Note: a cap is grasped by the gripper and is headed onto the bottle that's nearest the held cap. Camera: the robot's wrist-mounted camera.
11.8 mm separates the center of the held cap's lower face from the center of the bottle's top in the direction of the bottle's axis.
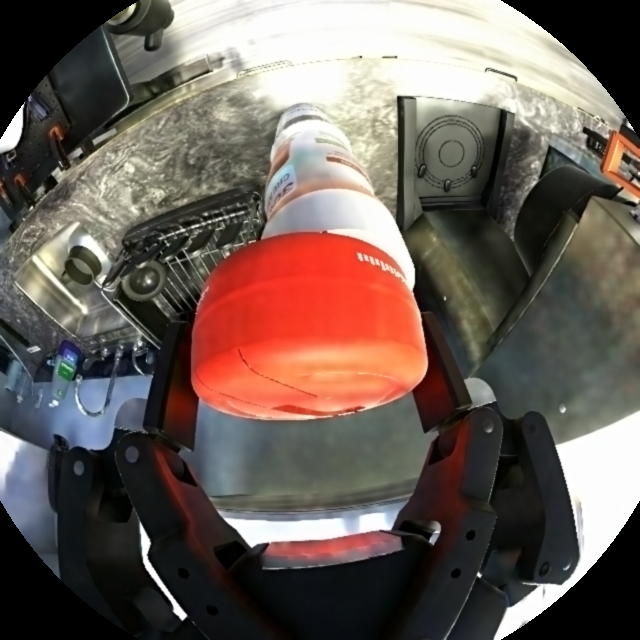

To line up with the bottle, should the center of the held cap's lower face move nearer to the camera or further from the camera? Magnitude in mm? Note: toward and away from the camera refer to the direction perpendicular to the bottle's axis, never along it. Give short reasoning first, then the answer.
Leading end at (304, 313), bottle at (337, 298)
Gap along the axis ≈ 11.8 mm
Pushed straight on, it lands at (302, 289)
Its miss has a component of 13.8 px nearer to the camera
Scale that way ≈ 1.64 px/mm
Offset = 13.8 / 1.64 = 8.4 mm
So: 8.4 mm further
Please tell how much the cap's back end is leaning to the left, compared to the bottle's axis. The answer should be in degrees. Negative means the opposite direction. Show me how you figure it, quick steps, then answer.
Leading end at (304, 313)
30 mm back along its center line: (311, 396)
If it were straight, that would be at (311, 393)
The difference has a component of 1.3 px to the left
At about 3.28 px/mm, that's 1.3 / 3.28 = 0.4 mm
Its back end leans asin(0.4 / 30) = 1° that way, so its leading end points to the right
So: 1
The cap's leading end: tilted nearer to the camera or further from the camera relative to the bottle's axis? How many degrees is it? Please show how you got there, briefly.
If it were straight, the cap would be seen about 53° from end-on
It's seen about 58° from end-on
Its back end leans 58 - 53 = 5° further from the camera, so its leading end points nearer to the camera
So: 5 degrees nearer
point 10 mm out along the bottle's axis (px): (341, 317)
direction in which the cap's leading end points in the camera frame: [-0.10, -0.86, 0.50]
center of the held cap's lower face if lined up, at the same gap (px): (342, 321)
